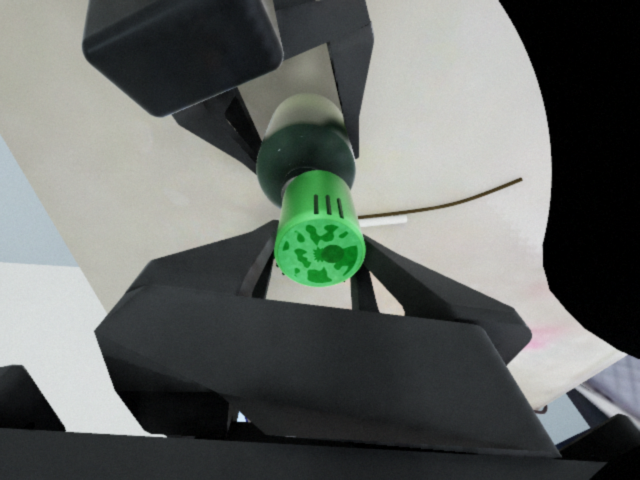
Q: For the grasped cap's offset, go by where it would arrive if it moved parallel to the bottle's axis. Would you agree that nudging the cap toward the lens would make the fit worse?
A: No
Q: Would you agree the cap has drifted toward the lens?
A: No
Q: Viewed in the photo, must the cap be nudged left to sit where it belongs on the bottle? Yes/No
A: Yes
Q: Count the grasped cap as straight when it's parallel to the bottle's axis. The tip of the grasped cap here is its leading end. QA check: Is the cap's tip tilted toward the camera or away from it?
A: The tip is tilted 5° away from the camera.
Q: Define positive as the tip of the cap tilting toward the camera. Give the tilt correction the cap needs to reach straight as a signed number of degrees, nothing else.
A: 5
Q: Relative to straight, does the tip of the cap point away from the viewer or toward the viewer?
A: away
